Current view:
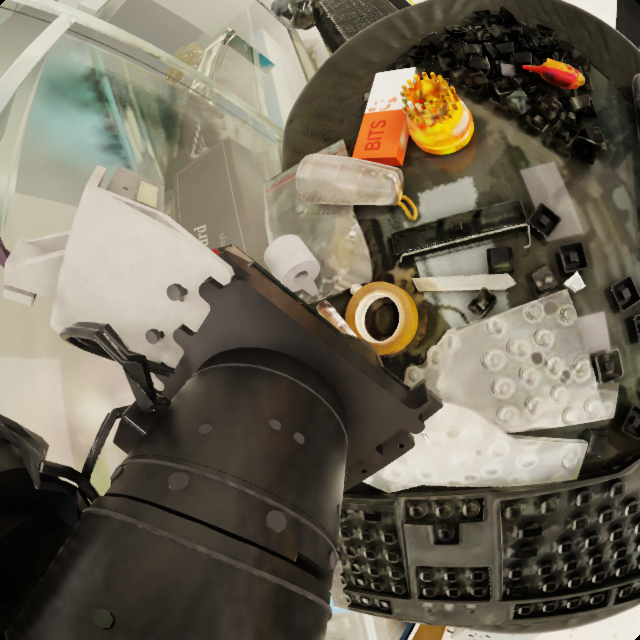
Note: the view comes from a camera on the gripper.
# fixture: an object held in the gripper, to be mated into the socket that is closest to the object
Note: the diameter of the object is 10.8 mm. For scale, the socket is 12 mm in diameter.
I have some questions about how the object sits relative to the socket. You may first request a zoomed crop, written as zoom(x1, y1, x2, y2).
zoom(270, 250, 380, 360)
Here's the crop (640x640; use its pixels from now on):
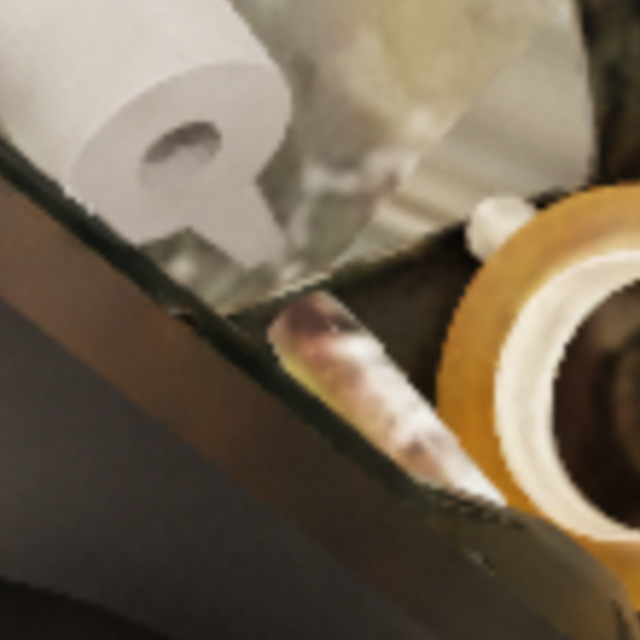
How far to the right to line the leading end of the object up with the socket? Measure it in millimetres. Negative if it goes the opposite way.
-1
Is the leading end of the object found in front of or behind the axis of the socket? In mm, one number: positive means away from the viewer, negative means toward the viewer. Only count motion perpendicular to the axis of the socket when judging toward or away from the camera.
7
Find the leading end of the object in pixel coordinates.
(299, 318)
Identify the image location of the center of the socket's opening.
(178, 156)
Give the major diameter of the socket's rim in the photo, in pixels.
97
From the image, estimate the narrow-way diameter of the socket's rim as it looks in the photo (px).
51
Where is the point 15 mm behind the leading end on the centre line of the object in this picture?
(370, 408)
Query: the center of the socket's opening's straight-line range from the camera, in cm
22.3 cm
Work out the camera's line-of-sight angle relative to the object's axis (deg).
63
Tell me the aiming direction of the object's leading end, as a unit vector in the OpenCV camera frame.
[-0.55, -0.72, 0.42]
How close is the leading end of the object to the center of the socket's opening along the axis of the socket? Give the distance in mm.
24 mm
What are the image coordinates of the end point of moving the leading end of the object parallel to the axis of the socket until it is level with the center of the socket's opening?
(203, 177)
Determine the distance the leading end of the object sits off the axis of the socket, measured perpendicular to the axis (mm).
7
